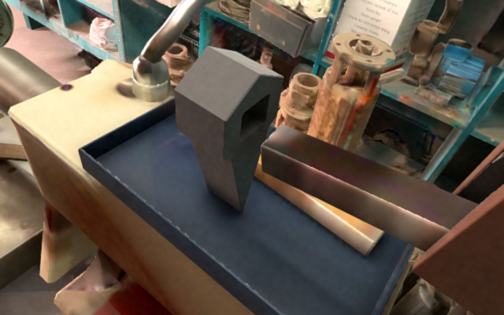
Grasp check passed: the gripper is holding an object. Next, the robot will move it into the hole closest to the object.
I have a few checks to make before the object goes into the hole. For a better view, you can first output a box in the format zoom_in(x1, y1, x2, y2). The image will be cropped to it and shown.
zoom_in(180, 20, 400, 240)
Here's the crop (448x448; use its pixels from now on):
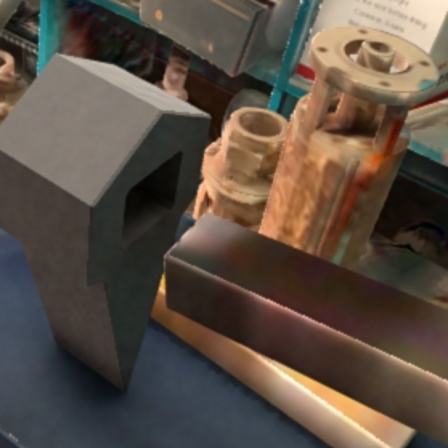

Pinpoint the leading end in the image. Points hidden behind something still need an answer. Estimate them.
[183, 258]

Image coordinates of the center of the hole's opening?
[151, 200]

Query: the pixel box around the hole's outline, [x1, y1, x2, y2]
[120, 147, 183, 252]

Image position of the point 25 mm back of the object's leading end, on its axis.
[294, 308]

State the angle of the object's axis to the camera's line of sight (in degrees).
65.9°

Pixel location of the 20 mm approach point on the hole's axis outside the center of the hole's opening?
[235, 250]

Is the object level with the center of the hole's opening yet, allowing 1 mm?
No

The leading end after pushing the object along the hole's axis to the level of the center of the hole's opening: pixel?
[145, 234]

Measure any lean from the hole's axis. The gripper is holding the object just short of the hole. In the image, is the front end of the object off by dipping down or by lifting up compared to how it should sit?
down

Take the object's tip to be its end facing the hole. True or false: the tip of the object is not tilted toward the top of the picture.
True

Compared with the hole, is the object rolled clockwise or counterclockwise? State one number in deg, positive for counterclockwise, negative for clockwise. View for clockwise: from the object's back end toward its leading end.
2.1

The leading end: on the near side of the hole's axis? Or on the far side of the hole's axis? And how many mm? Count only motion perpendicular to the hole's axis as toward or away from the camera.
Far side, 6.3 mm

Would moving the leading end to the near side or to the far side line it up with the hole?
Near side

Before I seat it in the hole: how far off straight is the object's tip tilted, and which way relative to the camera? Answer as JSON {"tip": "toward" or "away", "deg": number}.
{"tip": "away", "deg": 4.9}

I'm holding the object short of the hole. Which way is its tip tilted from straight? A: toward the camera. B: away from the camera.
B
